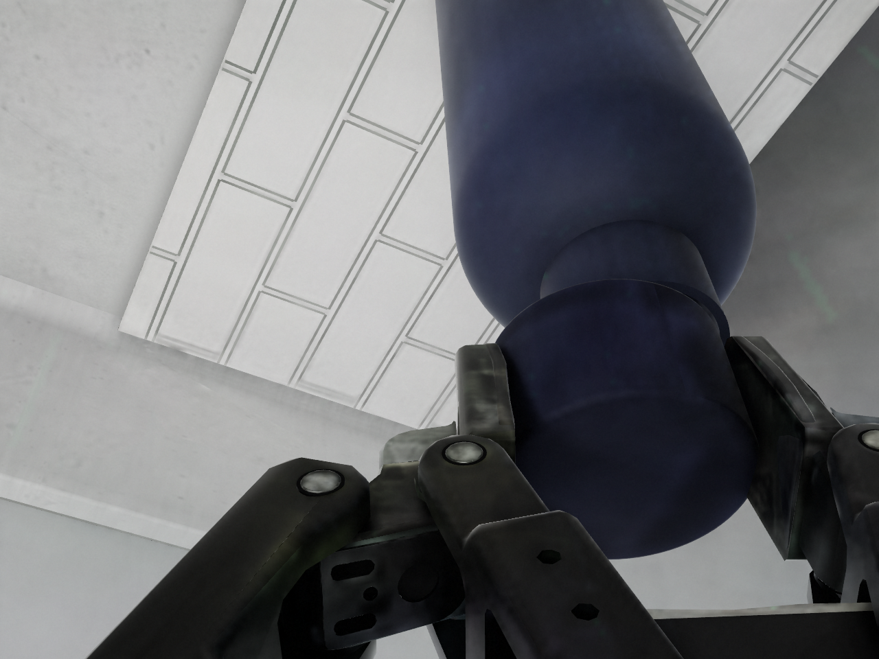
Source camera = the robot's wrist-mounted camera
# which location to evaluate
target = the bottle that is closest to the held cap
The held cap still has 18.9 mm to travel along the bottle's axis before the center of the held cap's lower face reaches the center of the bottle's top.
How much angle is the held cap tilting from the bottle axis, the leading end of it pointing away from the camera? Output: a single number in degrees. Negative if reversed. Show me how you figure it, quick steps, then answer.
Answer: If it were straight, the held cap would be seen about 44° from end-on
It's seen about 45° from end-on
Its tail end leans 45 - 44 = 1° farther from the camera, so its leading end points closer to the camera
Answer: -1

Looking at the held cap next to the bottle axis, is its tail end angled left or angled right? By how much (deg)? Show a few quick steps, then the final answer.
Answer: Leading end at (602, 367)
20 mm back along its center line: (620, 450)
If it were straight, that would be at (622, 449)
The difference has a component of 2.3 px left
At about 6.11 px/mm, that's 2.3 / 6.11 = 0.4 mm
Its tail end leans asin(0.4 / 20) = 1° that way, so its leading end points right
Answer: Left, 1 degree

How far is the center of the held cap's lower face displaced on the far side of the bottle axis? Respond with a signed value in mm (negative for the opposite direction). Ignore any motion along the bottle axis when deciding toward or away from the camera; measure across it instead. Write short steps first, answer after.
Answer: Leading end at (602, 367), bottle at (640, 351)
Gap along the axis ≈ 18.9 mm
Pushed straight on, it lands at (586, 301)
Its miss has a component of 61.4 px closer to the camera
Scale that way ≈ 3.7 px/mm
Offset = 61.4 / 3.7 = 16.6 mm
Answer: -16.6

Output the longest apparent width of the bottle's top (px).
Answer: 181 px

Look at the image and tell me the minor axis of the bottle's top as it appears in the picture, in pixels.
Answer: 128 px

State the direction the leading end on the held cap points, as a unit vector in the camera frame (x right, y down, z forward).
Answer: [-0.02, -0.67, 0.75]

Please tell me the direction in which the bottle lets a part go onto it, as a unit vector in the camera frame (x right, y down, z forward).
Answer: [-0.04, -0.65, 0.76]
